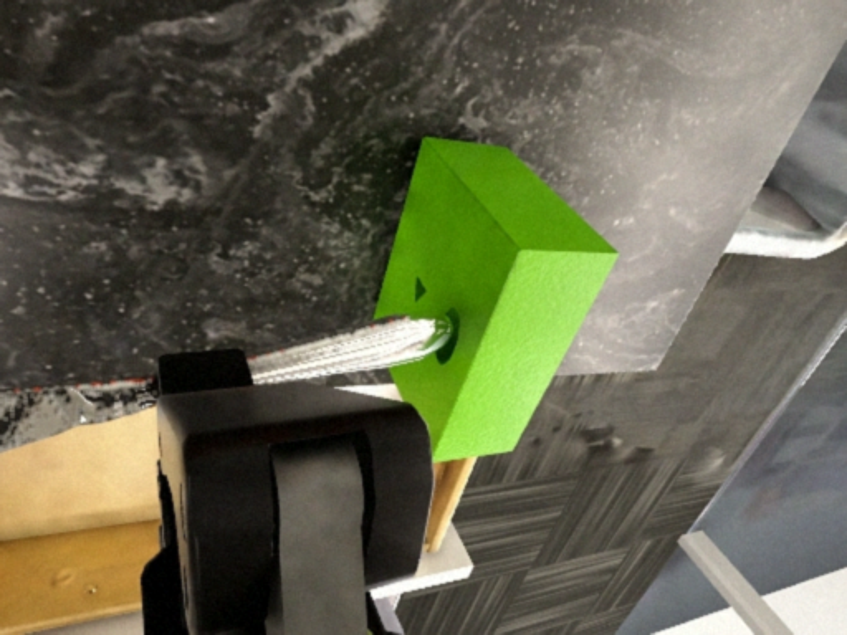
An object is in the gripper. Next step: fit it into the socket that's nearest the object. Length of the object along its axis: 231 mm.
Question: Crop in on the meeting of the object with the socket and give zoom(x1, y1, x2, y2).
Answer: zoom(200, 180, 490, 470)
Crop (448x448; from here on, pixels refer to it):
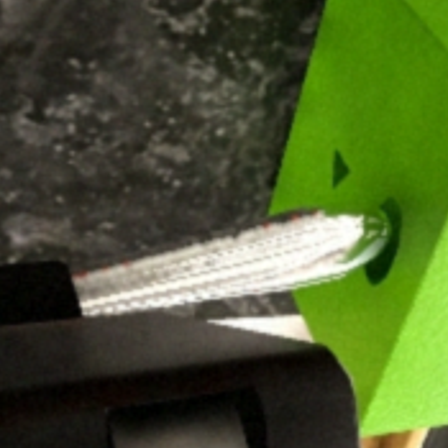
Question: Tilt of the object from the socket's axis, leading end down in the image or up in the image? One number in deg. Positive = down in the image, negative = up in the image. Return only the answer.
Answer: -7
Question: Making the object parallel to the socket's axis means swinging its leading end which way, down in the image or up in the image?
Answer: Down
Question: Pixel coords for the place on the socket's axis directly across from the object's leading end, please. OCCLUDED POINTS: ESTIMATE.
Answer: (380, 242)
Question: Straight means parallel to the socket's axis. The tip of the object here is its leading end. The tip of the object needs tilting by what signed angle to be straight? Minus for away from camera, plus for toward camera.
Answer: +8°
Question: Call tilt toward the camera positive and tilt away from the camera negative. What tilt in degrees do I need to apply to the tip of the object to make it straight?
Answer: +8°
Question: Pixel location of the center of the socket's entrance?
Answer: (382, 242)
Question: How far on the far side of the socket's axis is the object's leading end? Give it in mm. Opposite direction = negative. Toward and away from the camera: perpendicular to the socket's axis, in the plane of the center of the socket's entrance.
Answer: -3.4
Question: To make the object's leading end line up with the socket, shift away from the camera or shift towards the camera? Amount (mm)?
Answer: Away, 3.4 mm
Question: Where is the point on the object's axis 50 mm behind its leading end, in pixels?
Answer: (192, 266)
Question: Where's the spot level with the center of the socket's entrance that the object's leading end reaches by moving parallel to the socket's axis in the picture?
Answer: (388, 230)
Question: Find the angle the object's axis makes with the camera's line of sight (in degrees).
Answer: 53 deg
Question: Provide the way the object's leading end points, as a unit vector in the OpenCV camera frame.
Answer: [0.81, -0.13, 0.57]
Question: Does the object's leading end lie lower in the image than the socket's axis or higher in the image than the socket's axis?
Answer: Higher
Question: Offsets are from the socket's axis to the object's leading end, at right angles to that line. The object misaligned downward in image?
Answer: No
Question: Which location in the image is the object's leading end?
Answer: (386, 230)
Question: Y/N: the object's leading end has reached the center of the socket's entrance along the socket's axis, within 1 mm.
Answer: Yes
